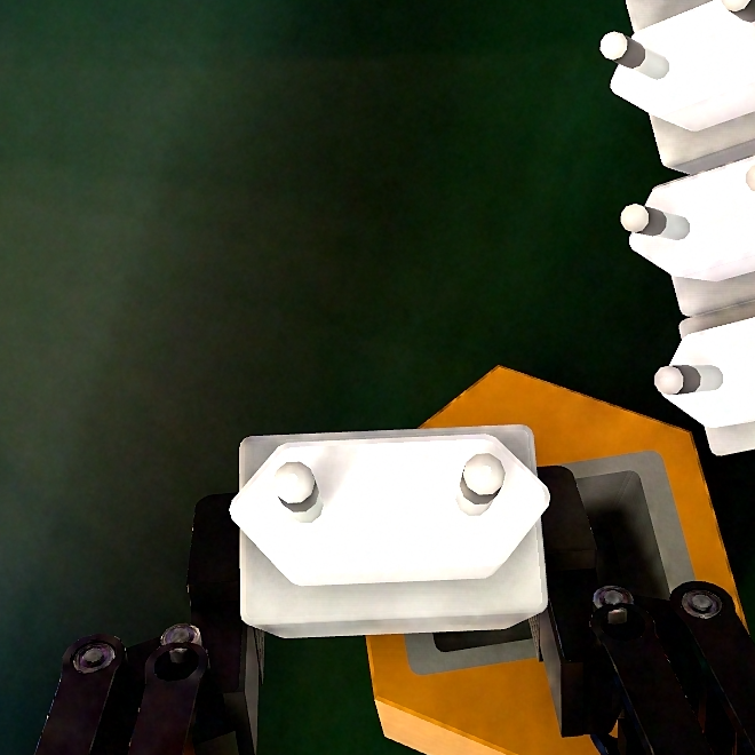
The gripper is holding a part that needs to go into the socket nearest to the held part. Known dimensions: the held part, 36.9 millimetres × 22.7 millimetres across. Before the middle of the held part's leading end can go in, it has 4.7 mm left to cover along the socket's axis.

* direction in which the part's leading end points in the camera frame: [0.03, 0.35, 0.94]

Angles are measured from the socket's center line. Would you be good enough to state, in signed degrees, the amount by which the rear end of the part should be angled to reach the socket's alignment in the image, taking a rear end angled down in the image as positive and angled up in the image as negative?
-8.4°

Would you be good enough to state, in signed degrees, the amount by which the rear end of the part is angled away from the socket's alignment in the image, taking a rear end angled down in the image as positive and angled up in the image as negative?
+8.4°
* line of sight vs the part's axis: 5.1 degrees

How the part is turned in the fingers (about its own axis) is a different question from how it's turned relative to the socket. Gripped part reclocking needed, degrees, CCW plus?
+2.6°

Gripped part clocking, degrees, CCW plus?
-2.6°

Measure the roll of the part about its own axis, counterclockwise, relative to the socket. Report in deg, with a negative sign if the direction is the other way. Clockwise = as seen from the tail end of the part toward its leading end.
-6.2

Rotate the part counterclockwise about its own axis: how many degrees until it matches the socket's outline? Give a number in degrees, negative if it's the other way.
6.2

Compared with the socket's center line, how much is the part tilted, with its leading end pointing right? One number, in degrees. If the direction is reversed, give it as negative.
-1.3
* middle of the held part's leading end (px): (390, 558)
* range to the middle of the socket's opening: 20.9 cm

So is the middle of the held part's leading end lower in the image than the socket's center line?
yes
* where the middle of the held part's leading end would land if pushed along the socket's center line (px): (391, 565)
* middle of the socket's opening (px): (540, 558)
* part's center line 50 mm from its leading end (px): (389, 520)
